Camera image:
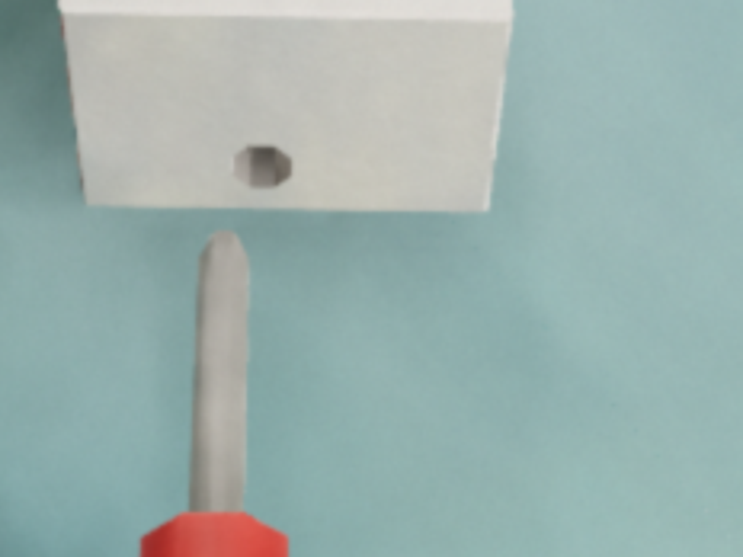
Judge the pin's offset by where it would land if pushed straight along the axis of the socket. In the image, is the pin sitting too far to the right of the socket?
No

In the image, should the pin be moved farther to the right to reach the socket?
Yes

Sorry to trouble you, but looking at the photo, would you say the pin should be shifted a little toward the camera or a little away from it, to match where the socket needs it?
away

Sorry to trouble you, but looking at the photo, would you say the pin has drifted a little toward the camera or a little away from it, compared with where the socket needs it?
toward
